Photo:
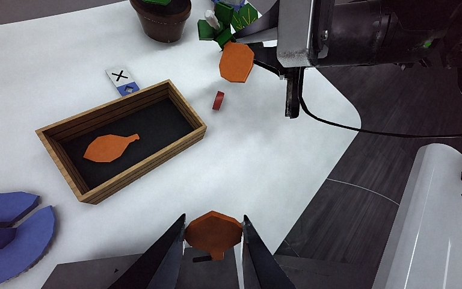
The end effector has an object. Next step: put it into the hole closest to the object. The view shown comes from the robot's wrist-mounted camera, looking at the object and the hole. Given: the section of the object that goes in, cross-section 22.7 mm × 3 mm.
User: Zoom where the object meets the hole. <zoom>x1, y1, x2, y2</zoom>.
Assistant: <zoom>120, 99, 310, 289</zoom>
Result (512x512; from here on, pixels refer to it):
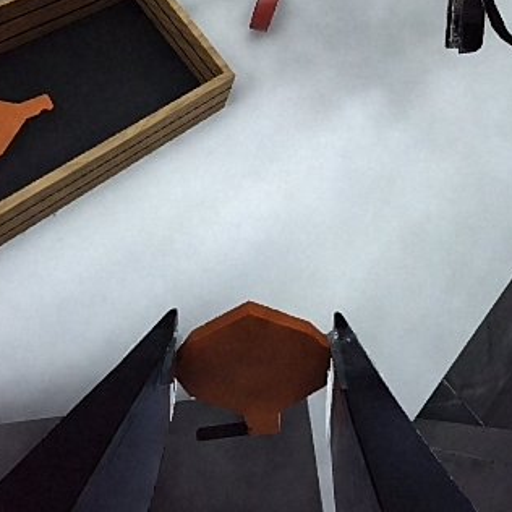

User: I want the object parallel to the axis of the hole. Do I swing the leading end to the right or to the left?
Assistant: left

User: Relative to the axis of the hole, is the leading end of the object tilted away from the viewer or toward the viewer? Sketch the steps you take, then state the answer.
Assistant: Leading end at (264, 427)
50 mm back along its center line: (251, 328)
If it were straight, that would be at (252, 287)
The difference has a component of 37.5 px toward the viewer
At about 4.3 px/mm, that's 37.5 / 4.3 = 8.7 mm
Its tail end leans asin(8.7 / 50) = 10° that way, so its leading end points away from the viewer
=> away

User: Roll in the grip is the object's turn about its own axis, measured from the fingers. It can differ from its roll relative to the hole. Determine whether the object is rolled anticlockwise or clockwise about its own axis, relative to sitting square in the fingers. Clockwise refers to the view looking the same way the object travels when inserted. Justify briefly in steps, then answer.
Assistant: Across its leading end, its midline runs from (247, 429) to (280, 426)
Square in the fingers, that would run from (248, 427) to (280, 427)
So it's rolled about 4° anticlockwise
=> anticlockwise

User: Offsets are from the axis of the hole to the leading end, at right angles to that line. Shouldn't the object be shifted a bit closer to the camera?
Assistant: No

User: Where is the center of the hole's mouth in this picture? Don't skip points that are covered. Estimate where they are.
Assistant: (237, 429)

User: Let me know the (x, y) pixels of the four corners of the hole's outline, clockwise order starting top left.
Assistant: (196, 428), (277, 417), (278, 430), (196, 441)

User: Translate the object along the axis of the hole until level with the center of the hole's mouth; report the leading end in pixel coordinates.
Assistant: (267, 470)
